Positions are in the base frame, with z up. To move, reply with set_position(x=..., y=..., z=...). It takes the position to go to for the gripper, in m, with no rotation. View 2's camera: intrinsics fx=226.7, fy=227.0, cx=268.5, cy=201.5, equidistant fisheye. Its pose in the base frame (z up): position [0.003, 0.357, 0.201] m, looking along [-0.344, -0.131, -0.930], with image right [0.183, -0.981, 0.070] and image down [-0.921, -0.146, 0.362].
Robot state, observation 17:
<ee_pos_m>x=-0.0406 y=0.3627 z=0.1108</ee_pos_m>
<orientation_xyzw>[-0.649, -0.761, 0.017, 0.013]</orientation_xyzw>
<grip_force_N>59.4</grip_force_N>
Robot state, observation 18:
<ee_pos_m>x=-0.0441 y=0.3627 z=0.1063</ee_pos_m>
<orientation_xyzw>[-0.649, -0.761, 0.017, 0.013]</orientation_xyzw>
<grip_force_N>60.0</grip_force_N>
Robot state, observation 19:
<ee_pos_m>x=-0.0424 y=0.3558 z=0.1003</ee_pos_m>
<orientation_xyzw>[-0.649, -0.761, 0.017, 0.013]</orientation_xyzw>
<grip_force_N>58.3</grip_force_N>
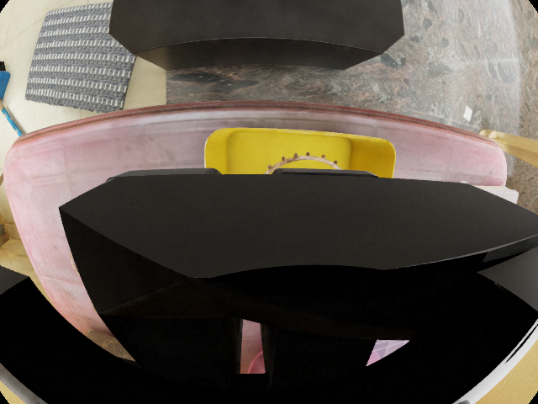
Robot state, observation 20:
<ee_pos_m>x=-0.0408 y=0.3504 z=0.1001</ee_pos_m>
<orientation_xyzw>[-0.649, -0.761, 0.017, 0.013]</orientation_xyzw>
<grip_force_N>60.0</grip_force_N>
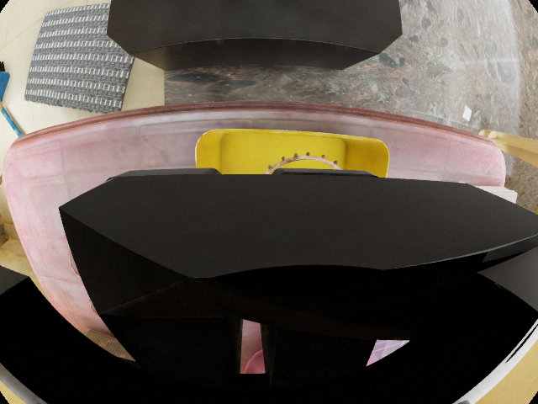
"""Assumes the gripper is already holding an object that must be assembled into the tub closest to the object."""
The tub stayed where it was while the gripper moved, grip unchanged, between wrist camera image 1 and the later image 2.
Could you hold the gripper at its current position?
set_position(x=-0.0408, y=0.3504, z=0.1001)
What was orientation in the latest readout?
[-0.649, -0.761, 0.017, 0.013]
